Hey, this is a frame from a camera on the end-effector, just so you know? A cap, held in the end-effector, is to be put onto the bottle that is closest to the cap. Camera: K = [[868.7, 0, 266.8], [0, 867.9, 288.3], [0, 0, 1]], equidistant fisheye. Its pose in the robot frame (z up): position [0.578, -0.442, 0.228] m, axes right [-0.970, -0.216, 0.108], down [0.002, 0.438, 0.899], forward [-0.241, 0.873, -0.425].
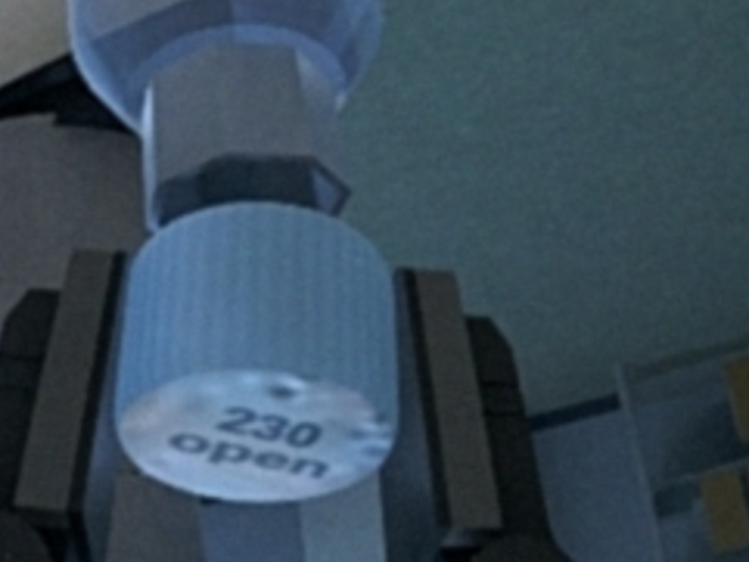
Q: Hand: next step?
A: Swing the cap's back end 7 degrees right and 14 degrees farther from the camera, pivoting on its leading end. Then guide it straight on.
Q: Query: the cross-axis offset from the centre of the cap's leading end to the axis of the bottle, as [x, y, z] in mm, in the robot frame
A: [0.2, 0.7, 0.0]
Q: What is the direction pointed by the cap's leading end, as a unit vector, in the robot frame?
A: [-0.17, 0.20, -0.96]
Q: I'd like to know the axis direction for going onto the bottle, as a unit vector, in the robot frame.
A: [0.00, 0.00, -1.00]
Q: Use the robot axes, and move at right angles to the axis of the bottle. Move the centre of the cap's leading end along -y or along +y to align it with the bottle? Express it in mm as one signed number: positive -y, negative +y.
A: -0.7
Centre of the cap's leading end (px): (260, 291)
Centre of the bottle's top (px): (248, 209)
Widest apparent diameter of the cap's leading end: 264 px
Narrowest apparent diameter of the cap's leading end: 166 px
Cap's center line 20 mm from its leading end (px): (255, 427)
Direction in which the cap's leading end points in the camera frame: [0.02, -0.78, 0.63]
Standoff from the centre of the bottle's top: 12.7 mm
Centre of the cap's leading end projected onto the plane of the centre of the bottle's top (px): (250, 207)
